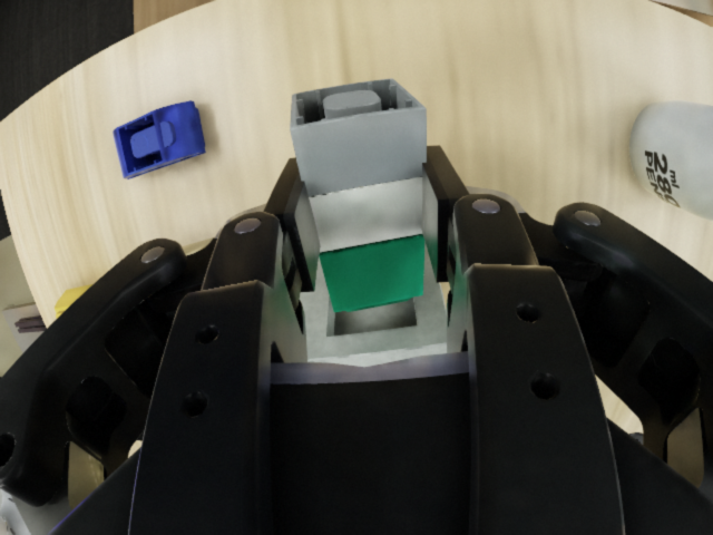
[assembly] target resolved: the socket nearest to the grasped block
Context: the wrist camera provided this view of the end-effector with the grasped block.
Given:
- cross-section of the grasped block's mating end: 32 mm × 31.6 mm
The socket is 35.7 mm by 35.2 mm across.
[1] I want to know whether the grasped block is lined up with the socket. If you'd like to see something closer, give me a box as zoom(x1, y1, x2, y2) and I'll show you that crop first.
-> zoom(180, 0, 590, 410)
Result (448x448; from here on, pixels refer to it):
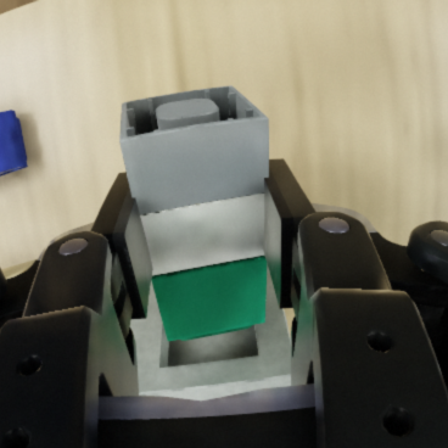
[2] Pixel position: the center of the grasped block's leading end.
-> (209, 306)
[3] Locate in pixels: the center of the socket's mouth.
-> (207, 323)
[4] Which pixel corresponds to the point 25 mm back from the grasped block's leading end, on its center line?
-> (203, 251)
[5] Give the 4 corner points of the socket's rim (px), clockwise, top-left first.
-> (163, 297), (248, 284), (259, 355), (159, 368)
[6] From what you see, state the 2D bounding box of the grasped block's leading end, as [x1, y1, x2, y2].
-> [167, 275, 256, 343]
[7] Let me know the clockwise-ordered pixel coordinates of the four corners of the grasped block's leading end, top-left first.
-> (167, 288), (237, 275), (256, 327), (176, 343)
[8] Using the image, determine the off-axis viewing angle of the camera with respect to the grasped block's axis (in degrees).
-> 43
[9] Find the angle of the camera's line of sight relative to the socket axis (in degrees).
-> 41
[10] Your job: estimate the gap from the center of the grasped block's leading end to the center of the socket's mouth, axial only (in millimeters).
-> 10.9
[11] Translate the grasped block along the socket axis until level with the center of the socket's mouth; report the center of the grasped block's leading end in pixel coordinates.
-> (214, 326)
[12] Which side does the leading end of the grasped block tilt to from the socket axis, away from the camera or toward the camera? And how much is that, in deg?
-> 1° away
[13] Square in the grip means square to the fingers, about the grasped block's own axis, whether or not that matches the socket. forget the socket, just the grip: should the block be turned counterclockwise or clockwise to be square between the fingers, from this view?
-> clockwise
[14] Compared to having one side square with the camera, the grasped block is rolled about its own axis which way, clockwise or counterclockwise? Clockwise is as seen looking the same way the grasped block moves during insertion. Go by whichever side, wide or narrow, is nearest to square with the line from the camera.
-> Counterclockwise
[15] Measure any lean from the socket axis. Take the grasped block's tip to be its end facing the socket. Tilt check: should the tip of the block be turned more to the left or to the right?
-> right
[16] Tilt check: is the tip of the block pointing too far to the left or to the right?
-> left
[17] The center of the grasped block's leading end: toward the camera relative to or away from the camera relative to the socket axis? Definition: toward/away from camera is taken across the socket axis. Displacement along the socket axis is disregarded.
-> Toward
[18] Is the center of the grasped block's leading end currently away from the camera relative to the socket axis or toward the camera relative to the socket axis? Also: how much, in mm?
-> 2.1 mm toward
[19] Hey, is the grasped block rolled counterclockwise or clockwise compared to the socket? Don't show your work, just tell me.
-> Counterclockwise
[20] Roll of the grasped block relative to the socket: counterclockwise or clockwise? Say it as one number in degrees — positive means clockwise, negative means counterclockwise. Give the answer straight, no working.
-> -9
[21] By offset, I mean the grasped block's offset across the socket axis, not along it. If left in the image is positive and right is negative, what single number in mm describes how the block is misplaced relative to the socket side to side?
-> -2.3 mm
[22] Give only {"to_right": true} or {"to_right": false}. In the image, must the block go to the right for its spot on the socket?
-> {"to_right": false}
